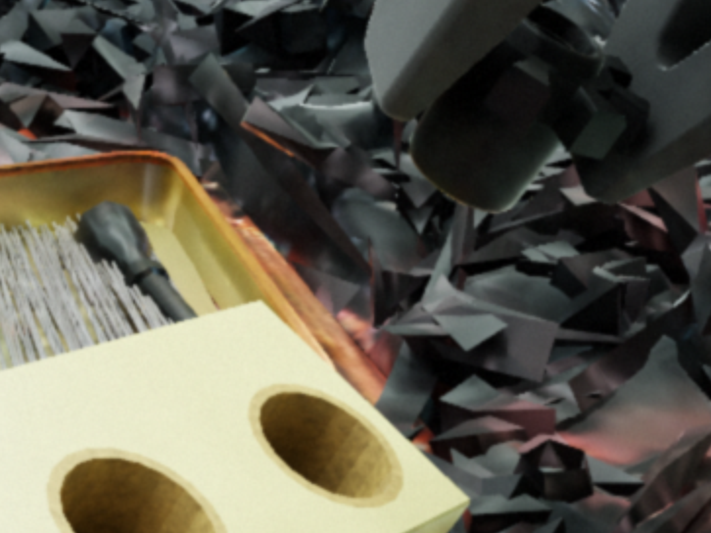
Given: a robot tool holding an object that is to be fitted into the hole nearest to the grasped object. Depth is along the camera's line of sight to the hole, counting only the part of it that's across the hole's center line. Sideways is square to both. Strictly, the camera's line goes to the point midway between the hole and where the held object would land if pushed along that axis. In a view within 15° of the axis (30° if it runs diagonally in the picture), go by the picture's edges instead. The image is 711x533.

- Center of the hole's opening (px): [326, 443]
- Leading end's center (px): [457, 178]
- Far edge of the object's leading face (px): [469, 160]
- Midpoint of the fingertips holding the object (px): [486, 127]
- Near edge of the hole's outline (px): [304, 478]
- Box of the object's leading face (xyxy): [404, 140, 509, 217]
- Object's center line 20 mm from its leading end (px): [559, 28]
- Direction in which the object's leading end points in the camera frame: [-0.43, 0.70, 0.56]
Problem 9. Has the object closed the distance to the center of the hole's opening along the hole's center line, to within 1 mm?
No
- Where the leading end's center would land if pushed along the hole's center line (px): [313, 398]
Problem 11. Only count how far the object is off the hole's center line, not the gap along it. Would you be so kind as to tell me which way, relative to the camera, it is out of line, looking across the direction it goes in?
Away from the camera
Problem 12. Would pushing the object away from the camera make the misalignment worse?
Yes
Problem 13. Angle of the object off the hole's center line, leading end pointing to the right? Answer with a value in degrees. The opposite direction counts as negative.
-1
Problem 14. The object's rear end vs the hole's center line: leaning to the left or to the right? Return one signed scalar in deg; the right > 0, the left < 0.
1
